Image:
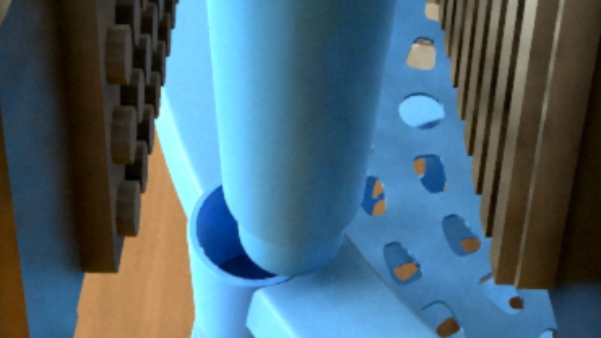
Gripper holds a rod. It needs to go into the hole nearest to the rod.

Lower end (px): [291, 228]
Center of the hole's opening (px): [255, 226]
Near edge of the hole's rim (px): [252, 278]
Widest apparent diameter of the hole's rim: 116 px
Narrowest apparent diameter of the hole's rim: 101 px
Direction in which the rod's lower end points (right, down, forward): [0.04, 0.50, 0.87]
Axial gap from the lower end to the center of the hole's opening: 3.9 mm
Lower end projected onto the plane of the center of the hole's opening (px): [290, 239]
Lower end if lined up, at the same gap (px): [255, 214]
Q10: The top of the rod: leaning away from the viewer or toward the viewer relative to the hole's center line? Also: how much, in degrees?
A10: Toward, 8.3 deg
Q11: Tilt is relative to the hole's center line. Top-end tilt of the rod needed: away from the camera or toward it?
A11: The top end needs tilting 8.3° away from the camera.
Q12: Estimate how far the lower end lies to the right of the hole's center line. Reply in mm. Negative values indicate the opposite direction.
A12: 5.9
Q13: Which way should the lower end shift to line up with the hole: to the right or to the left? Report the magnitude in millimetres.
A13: Left, 5.9 mm
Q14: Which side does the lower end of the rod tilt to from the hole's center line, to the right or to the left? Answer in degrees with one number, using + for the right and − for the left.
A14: 0.7
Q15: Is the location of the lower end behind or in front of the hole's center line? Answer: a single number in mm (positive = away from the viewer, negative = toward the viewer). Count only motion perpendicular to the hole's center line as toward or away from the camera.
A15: -2.3
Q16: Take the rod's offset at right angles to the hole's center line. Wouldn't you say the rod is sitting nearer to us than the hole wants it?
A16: Yes
